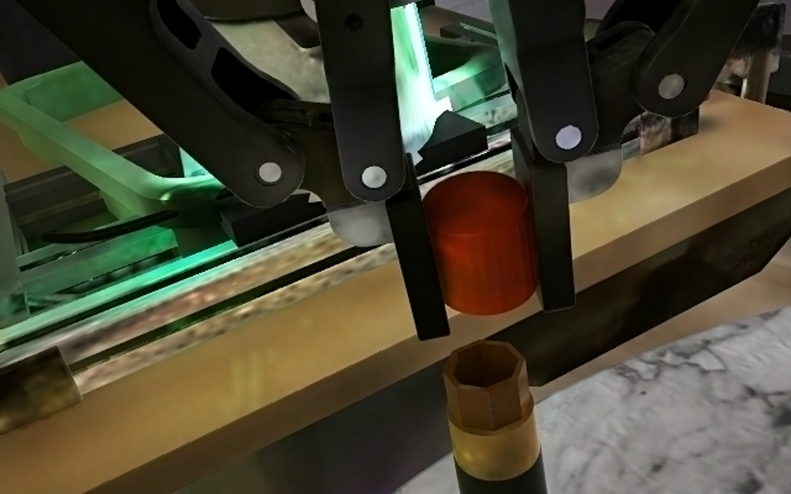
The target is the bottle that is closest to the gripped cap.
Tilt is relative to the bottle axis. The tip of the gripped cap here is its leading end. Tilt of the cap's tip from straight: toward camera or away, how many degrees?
Away, 10°

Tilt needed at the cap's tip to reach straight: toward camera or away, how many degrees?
Toward, 10°

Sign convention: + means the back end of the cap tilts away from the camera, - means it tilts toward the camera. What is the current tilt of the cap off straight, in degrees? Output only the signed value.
-10

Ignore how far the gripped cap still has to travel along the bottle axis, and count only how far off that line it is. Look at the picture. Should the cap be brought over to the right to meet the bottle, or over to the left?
left

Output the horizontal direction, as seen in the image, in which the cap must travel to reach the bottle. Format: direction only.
left

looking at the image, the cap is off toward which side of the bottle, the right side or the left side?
the right side

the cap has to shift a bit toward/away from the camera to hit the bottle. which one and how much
toward, 6 mm
